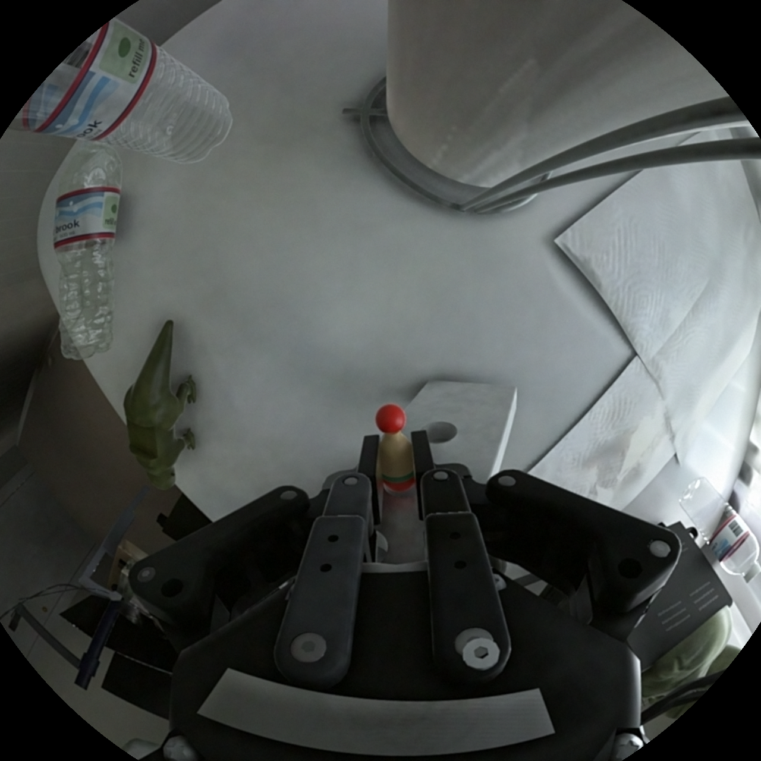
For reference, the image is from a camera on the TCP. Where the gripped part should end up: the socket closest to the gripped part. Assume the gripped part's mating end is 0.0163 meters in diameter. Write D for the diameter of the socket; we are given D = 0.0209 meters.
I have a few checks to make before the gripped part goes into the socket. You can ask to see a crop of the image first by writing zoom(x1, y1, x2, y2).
zoom(300, 350, 460, 510)
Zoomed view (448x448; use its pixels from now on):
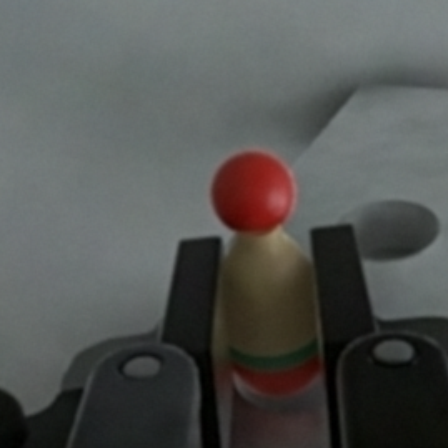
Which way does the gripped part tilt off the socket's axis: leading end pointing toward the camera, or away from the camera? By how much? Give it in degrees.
1 degree away
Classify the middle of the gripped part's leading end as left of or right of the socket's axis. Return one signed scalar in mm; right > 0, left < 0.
-2.9
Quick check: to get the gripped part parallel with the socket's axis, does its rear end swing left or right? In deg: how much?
0 degrees
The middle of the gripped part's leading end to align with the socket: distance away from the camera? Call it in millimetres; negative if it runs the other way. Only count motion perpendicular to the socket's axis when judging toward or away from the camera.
1.6
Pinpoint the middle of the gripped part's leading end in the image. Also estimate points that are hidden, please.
(281, 372)
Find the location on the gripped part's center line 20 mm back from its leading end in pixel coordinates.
(265, 274)
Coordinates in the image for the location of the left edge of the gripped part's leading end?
(240, 378)
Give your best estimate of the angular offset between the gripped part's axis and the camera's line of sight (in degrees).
46
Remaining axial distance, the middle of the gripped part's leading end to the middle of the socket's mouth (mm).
0.8 mm
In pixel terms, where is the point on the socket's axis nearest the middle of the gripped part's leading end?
(297, 362)
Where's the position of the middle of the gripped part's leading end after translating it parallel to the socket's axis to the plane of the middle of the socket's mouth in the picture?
(281, 375)
